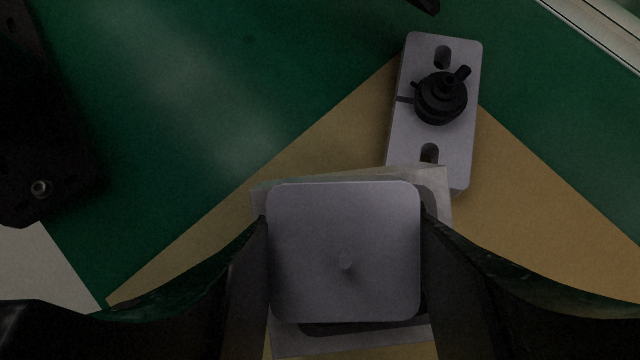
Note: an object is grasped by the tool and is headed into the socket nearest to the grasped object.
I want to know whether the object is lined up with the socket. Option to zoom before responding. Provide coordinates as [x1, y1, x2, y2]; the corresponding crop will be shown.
[180, 40, 500, 360]
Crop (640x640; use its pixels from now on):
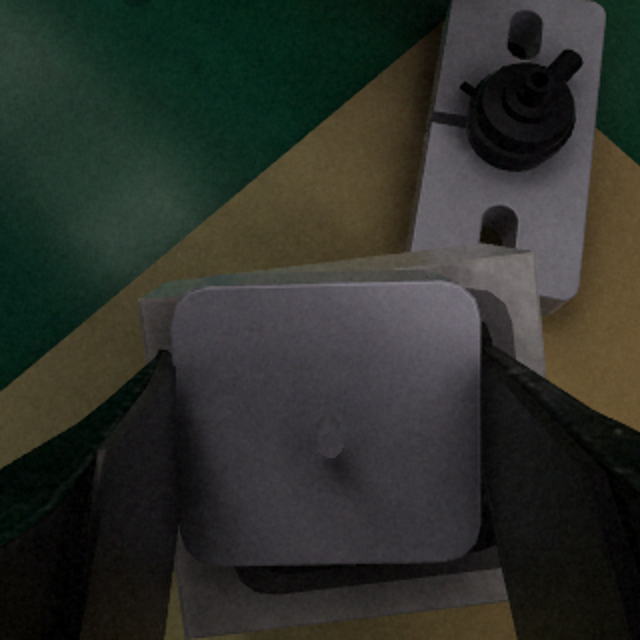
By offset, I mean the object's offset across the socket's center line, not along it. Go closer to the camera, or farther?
Farther.
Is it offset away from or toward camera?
Toward
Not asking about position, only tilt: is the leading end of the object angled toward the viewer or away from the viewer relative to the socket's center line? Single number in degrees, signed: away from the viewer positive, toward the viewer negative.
0
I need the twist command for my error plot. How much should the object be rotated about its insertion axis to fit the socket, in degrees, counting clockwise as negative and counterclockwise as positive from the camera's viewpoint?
5°
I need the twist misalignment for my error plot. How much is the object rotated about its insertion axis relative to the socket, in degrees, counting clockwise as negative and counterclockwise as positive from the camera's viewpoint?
-5°
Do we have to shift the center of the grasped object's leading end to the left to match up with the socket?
no
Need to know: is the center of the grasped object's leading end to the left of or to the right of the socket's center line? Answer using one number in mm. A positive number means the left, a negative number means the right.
6
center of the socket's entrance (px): [370, 444]
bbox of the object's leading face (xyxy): [185, 268, 457, 520]
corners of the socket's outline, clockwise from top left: [224, 338], [488, 306], [512, 547], [255, 578]
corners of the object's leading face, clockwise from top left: [185, 275], [456, 268], [457, 515], [195, 520]
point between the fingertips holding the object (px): [323, 345]
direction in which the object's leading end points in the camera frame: [0.02, -0.10, 0.99]
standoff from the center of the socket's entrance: 5 mm
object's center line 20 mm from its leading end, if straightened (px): [329, 424]
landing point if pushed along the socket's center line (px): [321, 391]
